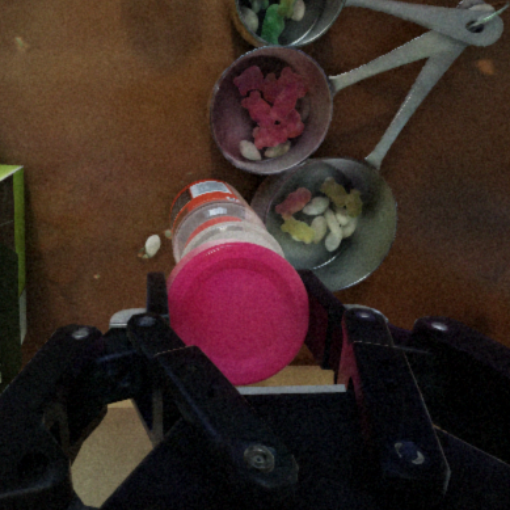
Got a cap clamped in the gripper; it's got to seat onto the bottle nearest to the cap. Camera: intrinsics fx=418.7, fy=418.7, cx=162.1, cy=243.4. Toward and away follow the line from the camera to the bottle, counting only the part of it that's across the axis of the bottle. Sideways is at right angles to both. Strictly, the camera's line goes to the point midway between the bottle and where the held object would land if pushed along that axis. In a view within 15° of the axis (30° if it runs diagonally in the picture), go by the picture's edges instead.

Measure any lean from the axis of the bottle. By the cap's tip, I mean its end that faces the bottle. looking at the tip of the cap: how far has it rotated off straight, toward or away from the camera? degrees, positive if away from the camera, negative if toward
+15.1°
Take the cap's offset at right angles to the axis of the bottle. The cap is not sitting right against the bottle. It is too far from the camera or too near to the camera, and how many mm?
Too near to the camera, by 3.5 mm.
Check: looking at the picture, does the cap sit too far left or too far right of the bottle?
Too far left
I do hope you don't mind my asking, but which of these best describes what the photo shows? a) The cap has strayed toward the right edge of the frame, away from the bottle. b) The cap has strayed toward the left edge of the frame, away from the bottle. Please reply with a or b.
b
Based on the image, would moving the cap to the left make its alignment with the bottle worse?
Yes
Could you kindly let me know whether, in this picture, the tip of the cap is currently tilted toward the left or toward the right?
The tip is tilted toward the left.
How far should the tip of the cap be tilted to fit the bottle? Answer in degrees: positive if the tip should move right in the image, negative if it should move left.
+6.5°
